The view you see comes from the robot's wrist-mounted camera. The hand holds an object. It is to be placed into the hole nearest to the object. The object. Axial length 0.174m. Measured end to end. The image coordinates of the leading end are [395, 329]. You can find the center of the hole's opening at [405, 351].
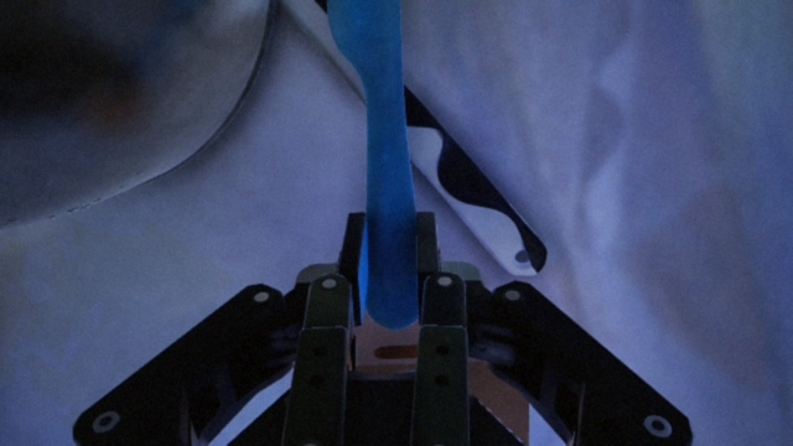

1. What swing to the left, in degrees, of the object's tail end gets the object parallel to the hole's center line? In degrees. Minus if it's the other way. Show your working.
Leading end at [395, 329]
50 mm back along its center line: [389, 201]
If it were straight, that would be at [386, 202]
The difference has a component of 2.9 px to the right
At about 2.8 px/mm, that's 2.9 / 2.8 = 1.0 mm
Its tail end leans asin(1.0 / 50) = 1° that way, so its leading end points to the left
Answer: +1

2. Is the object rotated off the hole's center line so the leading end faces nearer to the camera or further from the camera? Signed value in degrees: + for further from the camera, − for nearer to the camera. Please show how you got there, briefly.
If it were straight, the object would be seen about 63° from end-on
It's seen about 65° from end-on
Its tail end leans 65 - 63 = 2° further from the camera, so its leading end points nearer to the camera
Answer: -2

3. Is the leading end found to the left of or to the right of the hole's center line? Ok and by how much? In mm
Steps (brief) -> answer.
Leading end at [395, 329], hole at [405, 351]
Gap along the axis ≈ 9.2 mm
Pushed straight in, it lands at [397, 351]
Its miss has a component of 8.2 px to the left
Scale that way ≈ 2.6 px/mm
Offset = 8.2 / 2.6 = 3.2 mm
Answer: Left, 3.2 mm

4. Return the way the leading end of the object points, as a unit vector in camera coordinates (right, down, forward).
[0.04, 0.97, 0.24]

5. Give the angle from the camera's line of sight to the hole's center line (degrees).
61 degrees

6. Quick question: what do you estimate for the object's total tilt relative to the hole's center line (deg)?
2 degrees
